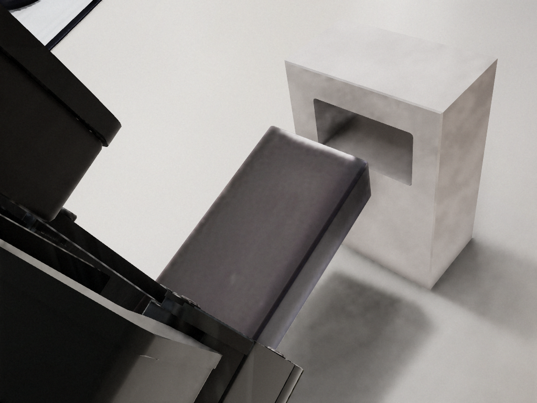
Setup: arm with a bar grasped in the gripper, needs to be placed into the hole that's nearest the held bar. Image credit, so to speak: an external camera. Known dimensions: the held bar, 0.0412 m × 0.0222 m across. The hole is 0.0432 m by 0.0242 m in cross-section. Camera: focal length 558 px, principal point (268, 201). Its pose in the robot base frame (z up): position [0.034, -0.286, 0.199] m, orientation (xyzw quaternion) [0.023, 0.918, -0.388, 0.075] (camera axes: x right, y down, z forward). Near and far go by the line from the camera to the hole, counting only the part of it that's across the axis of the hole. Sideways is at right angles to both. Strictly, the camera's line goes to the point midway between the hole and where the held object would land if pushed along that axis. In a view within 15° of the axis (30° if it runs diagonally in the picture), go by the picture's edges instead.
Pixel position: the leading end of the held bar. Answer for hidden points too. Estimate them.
(321, 159)

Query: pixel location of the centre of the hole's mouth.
(361, 141)

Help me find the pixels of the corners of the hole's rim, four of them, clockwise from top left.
(312, 97), (413, 134), (411, 186), (318, 147)

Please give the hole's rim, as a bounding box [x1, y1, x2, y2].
[312, 97, 413, 186]

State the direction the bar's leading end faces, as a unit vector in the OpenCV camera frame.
[0.54, -0.76, 0.36]

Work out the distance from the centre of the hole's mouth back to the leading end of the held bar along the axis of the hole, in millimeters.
12.1

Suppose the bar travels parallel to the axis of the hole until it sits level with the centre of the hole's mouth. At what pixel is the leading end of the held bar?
(341, 141)

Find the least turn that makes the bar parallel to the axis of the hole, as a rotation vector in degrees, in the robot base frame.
[9, -8, -6]

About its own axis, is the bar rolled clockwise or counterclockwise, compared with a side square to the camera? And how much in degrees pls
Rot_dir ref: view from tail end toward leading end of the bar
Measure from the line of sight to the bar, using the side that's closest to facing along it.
25.6 deg counterclockwise

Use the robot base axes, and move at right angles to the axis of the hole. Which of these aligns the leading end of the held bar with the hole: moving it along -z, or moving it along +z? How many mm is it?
4.2 mm +z

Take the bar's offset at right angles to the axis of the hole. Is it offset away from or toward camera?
Away

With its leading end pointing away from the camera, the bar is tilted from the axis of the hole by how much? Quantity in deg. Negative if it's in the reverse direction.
-6.1

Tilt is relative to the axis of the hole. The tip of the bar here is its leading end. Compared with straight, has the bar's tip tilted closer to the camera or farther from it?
Closer to the camera.

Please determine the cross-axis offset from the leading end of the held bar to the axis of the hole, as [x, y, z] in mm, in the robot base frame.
[-7.2, 6.3, 4.2]

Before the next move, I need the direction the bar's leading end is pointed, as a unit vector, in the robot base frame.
[-0.56, -0.80, 0.21]

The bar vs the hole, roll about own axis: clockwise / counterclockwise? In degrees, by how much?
5.9 deg clockwise

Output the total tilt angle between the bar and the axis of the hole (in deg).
13.8
